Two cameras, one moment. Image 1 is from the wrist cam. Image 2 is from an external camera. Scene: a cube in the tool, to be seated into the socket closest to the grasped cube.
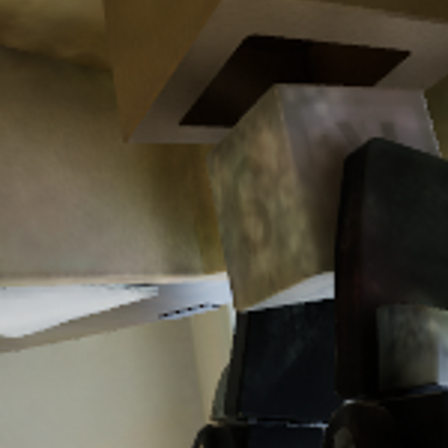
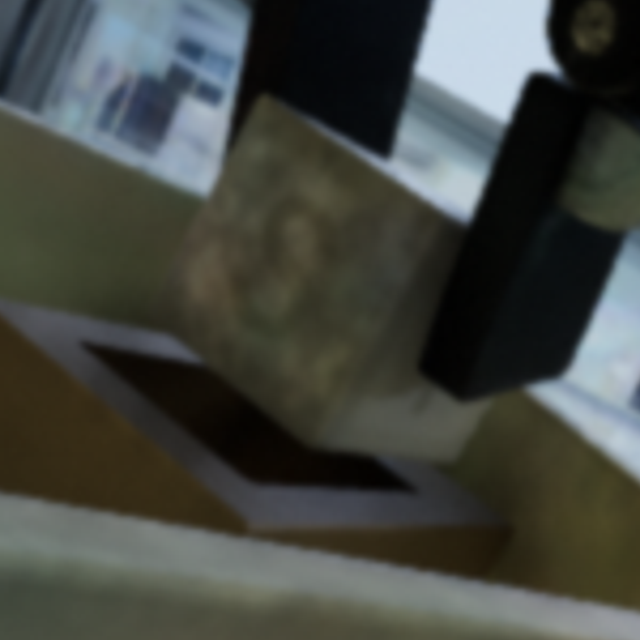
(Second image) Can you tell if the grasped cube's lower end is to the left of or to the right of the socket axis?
right

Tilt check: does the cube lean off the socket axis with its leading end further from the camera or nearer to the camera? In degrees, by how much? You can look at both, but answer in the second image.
0°

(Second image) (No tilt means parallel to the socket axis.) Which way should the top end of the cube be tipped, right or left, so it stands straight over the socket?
It should be tipped left.

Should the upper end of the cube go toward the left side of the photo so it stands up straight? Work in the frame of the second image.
Yes

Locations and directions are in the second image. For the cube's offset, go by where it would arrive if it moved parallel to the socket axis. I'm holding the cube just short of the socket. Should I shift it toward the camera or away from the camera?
I should shift it toward the camera.

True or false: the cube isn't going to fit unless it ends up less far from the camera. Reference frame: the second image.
True

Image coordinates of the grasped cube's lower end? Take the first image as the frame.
(310, 121)

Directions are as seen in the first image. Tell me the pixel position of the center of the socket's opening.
(291, 89)

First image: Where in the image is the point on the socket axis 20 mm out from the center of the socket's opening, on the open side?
(315, 195)

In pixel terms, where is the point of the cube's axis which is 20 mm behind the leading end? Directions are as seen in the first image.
(334, 227)

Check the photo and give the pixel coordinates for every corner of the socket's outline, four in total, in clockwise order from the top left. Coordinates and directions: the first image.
(248, 33), (414, 51), (322, 129), (176, 126)

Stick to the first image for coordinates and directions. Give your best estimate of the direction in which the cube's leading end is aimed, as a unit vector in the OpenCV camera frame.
[-0.22, -0.94, 0.27]

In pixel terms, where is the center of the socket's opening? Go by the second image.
(260, 422)

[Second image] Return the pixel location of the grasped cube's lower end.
(308, 397)

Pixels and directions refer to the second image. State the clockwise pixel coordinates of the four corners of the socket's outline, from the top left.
(74, 340), (268, 376), (422, 493), (250, 484)

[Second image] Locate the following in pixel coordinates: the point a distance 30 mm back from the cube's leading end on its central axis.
(423, 189)

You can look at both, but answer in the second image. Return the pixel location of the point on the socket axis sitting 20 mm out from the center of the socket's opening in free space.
(331, 282)

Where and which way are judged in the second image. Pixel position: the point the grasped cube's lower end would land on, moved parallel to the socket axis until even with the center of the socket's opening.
(290, 432)

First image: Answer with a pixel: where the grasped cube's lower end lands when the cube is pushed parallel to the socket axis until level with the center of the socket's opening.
(304, 95)

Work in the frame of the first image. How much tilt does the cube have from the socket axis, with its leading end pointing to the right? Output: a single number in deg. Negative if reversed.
0

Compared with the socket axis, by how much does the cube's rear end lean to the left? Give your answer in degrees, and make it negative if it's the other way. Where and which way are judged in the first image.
0
